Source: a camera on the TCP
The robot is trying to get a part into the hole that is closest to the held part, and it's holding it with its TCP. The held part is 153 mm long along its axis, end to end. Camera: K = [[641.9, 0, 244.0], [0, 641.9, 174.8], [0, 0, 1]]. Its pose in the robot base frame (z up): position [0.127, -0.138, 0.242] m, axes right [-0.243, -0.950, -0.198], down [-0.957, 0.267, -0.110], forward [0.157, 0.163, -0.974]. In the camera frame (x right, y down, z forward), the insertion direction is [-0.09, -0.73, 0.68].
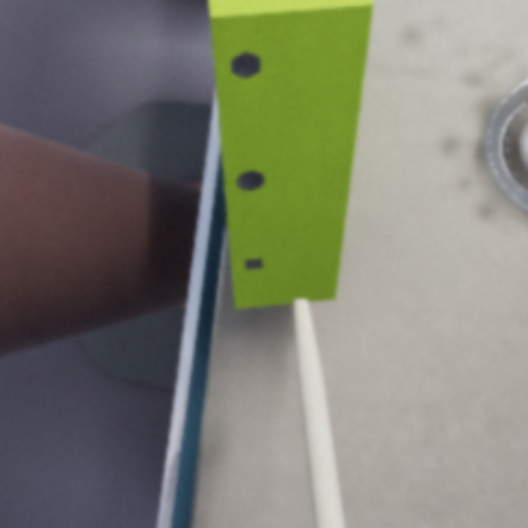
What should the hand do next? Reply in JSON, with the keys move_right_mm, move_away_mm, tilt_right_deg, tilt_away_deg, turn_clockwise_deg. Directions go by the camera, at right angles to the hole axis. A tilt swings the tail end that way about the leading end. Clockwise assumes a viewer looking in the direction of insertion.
{"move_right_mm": -6.8, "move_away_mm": -9.3, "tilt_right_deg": 2, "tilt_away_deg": 7, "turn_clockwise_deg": 0}

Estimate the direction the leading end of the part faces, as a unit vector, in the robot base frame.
[0.75, -0.01, -0.66]
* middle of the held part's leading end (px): (300, 301)
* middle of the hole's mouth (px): (250, 180)
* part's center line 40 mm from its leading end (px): (325, 497)
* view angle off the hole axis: 48 degrees

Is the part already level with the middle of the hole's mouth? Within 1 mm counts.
no
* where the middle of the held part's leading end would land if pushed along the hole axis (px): (283, 202)
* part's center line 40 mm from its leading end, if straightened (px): (335, 506)
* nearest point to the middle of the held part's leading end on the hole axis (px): (263, 282)
